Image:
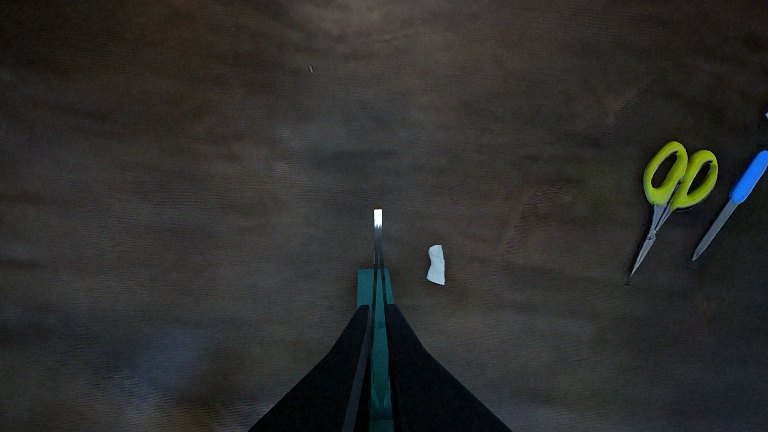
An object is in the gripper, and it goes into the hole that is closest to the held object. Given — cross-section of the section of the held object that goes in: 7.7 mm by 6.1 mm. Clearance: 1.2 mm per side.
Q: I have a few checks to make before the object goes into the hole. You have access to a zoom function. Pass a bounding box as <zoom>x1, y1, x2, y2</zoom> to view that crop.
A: <zoom>320, 292, 460, 432</zoom>
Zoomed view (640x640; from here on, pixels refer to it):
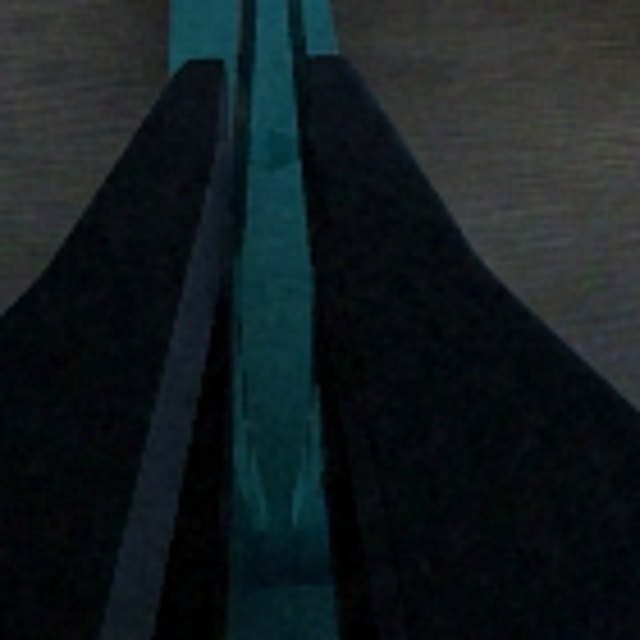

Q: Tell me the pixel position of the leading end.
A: [280, 516]

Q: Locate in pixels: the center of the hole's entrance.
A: [299, 541]

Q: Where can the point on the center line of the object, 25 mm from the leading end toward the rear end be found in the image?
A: [275, 298]

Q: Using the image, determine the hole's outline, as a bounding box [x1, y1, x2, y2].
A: [240, 496, 362, 588]

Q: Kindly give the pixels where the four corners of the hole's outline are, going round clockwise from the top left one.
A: [240, 503], [352, 496], [362, 581], [243, 588]

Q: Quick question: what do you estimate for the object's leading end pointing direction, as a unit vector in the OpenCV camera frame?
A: [0.01, 0.91, 0.42]

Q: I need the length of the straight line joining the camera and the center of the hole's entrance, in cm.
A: 15.4 cm

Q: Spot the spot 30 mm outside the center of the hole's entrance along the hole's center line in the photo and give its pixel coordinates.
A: [298, 259]

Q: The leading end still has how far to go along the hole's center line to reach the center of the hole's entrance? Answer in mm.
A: 7.5 mm

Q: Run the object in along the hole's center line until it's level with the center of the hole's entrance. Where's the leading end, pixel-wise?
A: [280, 583]

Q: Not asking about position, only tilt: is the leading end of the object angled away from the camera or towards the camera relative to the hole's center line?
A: Away

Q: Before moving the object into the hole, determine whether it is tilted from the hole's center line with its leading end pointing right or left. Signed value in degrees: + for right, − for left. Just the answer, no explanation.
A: +0.4

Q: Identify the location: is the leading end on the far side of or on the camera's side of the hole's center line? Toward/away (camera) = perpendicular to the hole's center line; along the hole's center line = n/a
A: Camera's side

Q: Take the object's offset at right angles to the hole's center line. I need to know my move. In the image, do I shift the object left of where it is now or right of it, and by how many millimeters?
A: Right of it, 1.7 mm

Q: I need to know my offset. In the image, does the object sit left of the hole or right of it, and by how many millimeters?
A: Left of it, 1.7 mm
